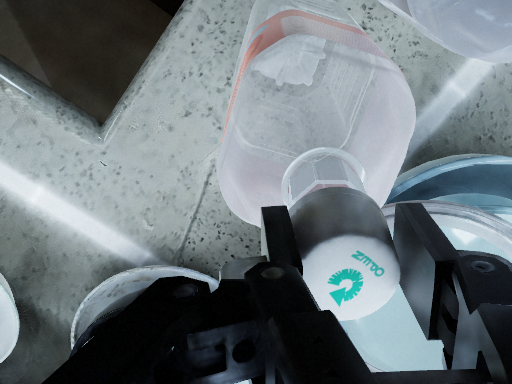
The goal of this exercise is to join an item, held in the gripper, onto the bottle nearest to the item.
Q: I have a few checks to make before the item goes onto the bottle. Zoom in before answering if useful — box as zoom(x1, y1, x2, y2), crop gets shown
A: zoom(230, 110, 430, 310)
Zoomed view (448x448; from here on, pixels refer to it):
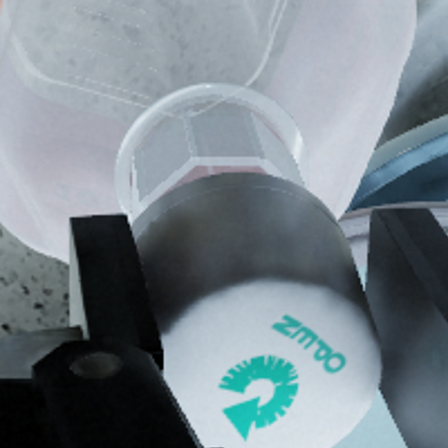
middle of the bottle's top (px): x=223, y=236
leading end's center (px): x=229, y=276
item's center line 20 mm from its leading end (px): x=254, y=364
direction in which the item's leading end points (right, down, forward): [-0.04, -0.48, 0.87]
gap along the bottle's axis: 20 mm
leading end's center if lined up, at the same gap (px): x=238, y=303
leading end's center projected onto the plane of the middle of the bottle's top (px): x=215, y=211
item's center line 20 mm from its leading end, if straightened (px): x=247, y=354
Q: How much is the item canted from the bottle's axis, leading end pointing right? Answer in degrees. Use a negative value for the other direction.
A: -1
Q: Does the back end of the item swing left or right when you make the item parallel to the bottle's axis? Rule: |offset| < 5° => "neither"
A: neither
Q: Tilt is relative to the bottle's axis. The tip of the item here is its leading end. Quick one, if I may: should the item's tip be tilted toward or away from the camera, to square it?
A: Away
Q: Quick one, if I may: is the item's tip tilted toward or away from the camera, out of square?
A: Toward
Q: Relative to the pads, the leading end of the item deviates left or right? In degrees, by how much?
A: 0°
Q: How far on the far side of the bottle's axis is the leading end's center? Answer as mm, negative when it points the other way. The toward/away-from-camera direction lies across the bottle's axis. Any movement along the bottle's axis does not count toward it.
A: -4
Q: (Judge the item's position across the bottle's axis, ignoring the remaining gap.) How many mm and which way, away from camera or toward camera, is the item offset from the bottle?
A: 4 mm toward the camera.
